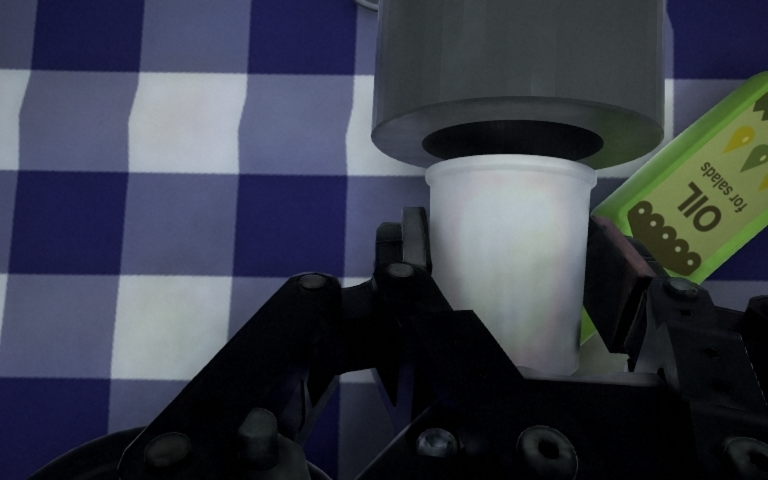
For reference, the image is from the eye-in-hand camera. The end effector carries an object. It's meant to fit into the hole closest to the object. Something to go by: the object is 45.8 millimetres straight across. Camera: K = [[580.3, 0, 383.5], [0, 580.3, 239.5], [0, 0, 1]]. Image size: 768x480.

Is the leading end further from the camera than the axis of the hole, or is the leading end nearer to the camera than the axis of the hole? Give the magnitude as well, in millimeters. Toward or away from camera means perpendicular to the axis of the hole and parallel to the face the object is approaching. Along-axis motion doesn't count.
Further, 7.9 mm

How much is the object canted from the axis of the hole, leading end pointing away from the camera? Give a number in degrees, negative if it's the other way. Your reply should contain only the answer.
0

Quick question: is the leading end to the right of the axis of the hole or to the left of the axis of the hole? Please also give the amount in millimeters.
0.0 mm

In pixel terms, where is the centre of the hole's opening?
(509, 147)

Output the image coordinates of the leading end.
(508, 175)

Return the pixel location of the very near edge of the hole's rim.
(510, 119)

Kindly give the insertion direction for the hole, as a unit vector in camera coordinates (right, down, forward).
[0.05, -0.99, 0.10]

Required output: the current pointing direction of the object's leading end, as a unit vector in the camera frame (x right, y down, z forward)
[0.06, -0.99, 0.11]

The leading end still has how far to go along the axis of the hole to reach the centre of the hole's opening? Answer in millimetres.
5.8 mm

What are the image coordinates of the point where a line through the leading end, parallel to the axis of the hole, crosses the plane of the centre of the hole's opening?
(509, 154)
